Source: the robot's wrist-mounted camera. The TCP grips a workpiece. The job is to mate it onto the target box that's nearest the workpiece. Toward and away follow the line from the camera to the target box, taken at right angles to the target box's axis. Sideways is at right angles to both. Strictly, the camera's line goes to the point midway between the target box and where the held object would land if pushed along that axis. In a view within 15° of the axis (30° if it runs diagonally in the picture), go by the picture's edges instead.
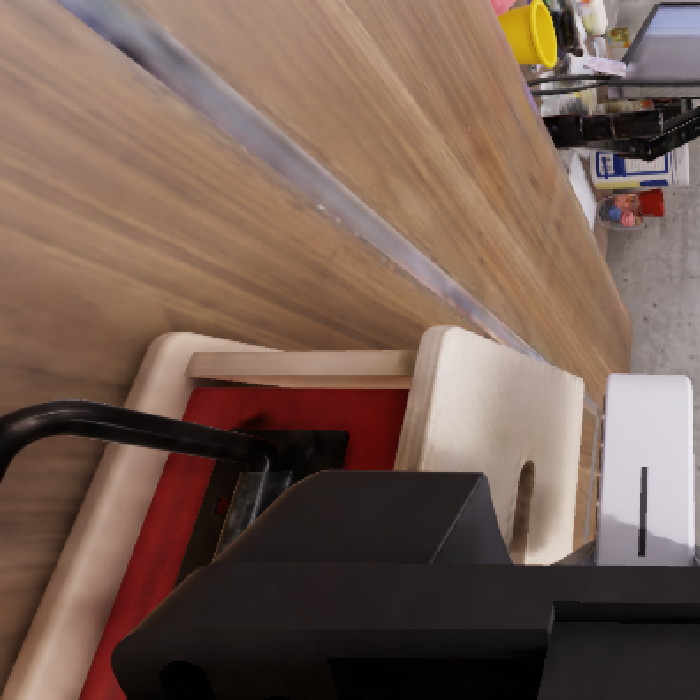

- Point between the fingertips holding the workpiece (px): (636, 553)
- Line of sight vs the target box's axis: 67.7 deg
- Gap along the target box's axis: 41.0 mm
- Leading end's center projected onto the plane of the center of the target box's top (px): (506, 486)
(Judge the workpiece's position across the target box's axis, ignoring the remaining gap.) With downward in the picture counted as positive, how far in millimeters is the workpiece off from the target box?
-18.1 mm
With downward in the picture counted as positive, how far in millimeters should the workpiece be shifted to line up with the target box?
+18.1 mm
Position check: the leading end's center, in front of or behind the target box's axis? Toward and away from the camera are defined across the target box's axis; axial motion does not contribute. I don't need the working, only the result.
In front
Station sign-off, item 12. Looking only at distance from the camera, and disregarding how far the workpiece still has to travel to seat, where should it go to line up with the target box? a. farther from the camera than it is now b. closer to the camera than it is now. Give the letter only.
a
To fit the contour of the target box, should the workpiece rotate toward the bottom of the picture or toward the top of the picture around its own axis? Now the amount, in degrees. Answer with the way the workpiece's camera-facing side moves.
Down, 0.7 deg
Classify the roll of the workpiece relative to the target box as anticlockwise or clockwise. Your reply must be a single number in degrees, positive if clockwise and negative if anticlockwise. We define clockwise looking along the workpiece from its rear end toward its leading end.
0.7
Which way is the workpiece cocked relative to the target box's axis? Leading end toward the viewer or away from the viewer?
Toward
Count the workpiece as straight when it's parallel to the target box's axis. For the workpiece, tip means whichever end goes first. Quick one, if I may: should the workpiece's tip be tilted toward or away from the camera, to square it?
Away
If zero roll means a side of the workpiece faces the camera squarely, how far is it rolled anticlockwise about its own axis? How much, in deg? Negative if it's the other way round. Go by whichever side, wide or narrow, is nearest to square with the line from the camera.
5.5
